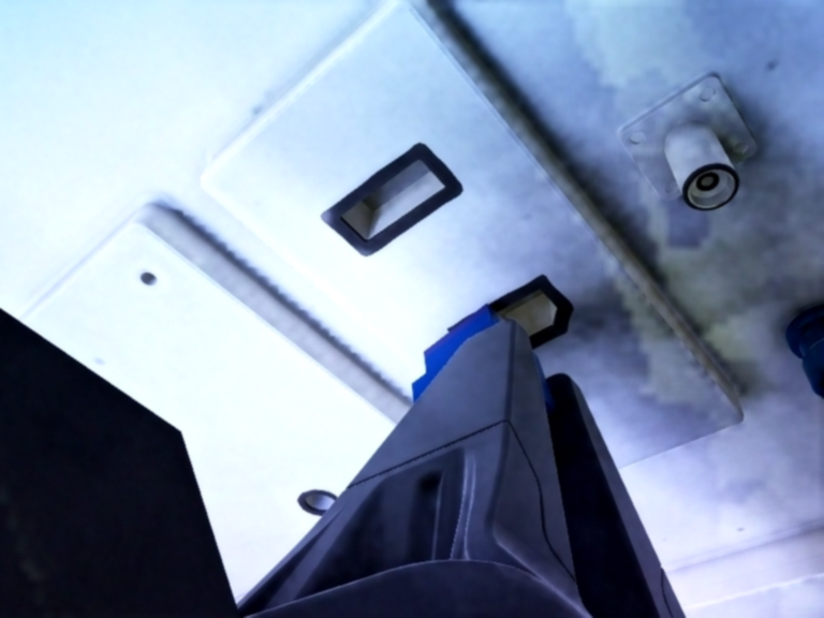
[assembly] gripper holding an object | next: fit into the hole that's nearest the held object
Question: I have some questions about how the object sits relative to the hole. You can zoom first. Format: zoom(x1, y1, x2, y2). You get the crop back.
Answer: zoom(370, 230, 660, 520)
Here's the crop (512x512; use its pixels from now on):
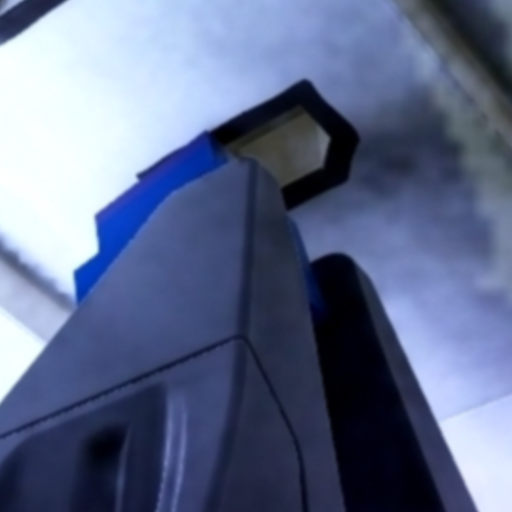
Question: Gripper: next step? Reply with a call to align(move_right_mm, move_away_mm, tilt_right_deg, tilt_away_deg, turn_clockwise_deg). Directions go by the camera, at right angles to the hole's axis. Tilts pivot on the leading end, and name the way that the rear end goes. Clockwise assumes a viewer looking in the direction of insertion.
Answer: align(9.7, -0.9, -9, 8, 0)
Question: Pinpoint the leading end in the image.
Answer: (171, 193)
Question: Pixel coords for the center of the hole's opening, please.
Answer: (256, 168)
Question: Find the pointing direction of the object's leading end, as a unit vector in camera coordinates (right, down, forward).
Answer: [-0.06, -0.54, 0.84]
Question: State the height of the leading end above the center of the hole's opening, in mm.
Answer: 3.1
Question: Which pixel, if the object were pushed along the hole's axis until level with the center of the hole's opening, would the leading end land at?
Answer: (172, 175)
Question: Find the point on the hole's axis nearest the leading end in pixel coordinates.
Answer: (257, 187)
